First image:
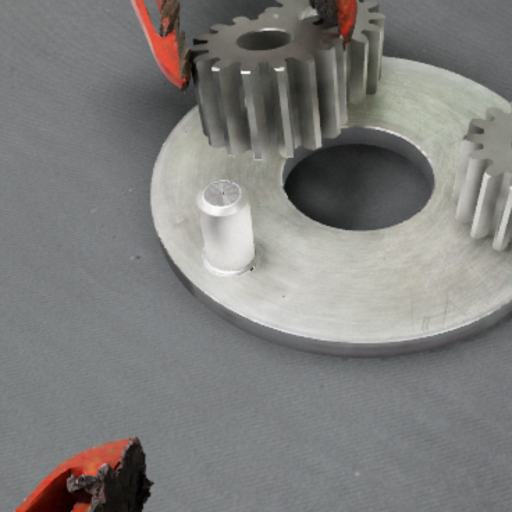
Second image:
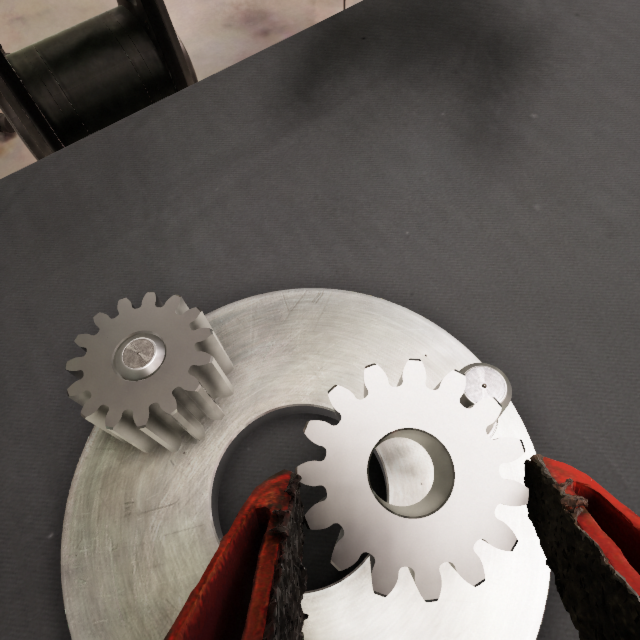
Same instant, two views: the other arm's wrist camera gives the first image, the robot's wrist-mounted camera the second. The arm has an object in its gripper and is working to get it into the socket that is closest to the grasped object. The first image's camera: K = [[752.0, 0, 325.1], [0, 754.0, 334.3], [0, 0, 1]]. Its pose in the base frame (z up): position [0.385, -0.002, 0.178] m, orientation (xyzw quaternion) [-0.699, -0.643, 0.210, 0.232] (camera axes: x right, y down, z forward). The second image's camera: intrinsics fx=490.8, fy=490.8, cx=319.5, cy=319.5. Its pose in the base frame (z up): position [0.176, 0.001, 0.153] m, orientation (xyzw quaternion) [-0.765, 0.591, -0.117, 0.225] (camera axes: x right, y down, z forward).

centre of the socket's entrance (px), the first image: (358, 174)
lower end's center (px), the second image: (400, 471)
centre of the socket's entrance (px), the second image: (298, 490)
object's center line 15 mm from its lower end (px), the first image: (269, 75)
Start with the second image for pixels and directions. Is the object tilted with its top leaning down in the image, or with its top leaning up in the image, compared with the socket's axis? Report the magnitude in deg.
12° down
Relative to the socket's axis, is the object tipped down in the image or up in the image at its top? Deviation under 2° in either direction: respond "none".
down
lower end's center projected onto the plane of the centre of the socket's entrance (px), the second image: (395, 492)
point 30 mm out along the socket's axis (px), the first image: (362, 98)
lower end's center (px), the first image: (275, 124)
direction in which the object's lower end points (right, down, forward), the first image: [0.07, 0.74, 0.67]
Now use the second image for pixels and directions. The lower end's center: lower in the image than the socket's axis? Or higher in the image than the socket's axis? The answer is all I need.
lower
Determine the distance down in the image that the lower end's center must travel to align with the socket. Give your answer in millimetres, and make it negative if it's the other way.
-0.9
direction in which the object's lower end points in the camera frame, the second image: [0.08, 0.29, 0.95]
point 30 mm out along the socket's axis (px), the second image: (282, 466)
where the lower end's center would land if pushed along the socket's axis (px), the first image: (279, 193)
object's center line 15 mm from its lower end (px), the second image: (405, 471)
